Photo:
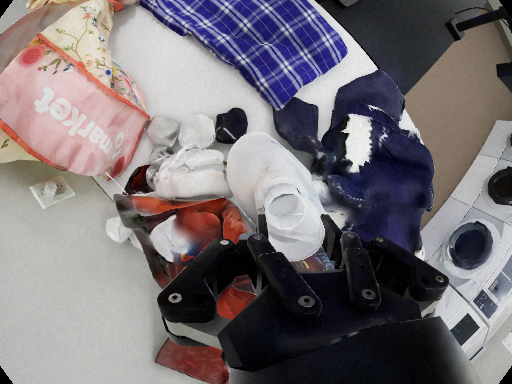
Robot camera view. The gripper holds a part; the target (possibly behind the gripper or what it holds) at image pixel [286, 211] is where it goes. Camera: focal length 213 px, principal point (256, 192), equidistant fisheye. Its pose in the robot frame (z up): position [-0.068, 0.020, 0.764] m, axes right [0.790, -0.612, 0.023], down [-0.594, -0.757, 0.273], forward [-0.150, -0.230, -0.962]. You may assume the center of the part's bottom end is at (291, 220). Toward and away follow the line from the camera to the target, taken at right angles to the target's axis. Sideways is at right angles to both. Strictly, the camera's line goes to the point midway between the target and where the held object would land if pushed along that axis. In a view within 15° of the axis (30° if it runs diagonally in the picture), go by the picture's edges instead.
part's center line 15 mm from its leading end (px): (293, 230)
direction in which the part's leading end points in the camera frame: [0.00, -0.39, 0.92]
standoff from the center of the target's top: 30.4 mm
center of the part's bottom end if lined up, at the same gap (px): (292, 224)
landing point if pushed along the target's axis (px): (285, 207)
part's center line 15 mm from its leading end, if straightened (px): (294, 228)

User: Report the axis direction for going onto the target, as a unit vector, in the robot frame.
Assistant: [0.00, 0.00, -1.00]

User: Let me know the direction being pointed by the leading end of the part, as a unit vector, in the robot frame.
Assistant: [0.09, 0.09, -0.99]

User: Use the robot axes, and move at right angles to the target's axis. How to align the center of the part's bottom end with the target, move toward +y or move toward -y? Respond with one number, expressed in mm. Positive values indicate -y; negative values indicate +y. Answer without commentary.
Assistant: +3.4

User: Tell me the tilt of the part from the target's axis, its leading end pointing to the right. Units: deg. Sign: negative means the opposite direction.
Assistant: +3.9

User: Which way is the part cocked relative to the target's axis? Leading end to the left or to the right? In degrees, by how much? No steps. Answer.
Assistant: right, 3.9 degrees

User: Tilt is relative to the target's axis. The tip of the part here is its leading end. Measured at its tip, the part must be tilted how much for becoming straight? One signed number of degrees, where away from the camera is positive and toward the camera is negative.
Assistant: +5.9°

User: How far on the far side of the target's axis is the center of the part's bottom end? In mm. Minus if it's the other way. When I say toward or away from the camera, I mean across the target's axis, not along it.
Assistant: -3.6

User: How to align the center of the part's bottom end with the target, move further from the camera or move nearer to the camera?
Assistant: further
